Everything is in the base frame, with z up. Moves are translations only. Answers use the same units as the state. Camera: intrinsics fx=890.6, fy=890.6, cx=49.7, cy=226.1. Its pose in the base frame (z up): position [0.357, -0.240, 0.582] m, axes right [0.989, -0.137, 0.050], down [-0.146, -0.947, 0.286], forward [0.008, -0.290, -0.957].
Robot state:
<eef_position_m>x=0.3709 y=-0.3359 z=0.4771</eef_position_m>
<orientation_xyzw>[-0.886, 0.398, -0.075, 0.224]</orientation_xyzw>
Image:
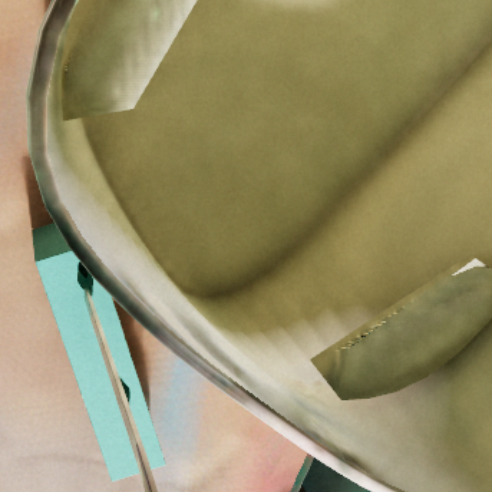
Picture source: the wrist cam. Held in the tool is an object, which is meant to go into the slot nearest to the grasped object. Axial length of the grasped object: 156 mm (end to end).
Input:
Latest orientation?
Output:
[-0.886, 0.398, -0.075, 0.224]

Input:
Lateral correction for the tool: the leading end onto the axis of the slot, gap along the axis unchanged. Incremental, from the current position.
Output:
x=0.0001 y=0.0050 z=0.0000

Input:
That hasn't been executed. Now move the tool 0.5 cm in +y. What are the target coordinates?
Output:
x=0.3709 y=-0.3309 z=0.4771
